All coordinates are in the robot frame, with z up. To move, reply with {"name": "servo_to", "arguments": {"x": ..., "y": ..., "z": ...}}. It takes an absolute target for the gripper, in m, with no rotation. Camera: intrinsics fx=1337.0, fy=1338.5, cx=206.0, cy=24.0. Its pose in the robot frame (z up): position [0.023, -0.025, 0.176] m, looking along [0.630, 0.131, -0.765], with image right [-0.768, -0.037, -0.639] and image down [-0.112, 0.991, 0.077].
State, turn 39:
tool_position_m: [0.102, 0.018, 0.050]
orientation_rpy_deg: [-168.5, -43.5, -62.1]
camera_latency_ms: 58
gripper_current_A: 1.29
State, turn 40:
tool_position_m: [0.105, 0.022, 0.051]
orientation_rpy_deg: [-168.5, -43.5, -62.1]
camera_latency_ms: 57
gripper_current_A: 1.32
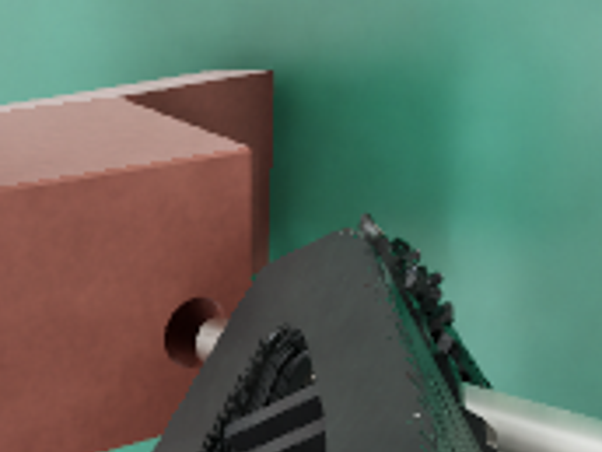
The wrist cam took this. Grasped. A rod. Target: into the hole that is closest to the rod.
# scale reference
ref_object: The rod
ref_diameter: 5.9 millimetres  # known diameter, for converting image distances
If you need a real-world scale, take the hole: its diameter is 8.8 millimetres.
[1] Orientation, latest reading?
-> [-168.5, -43.5, -62.1]

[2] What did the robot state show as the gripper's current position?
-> [0.105, 0.022, 0.051]

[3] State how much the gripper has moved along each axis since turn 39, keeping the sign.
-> [0.003, 0.004, 0.001]
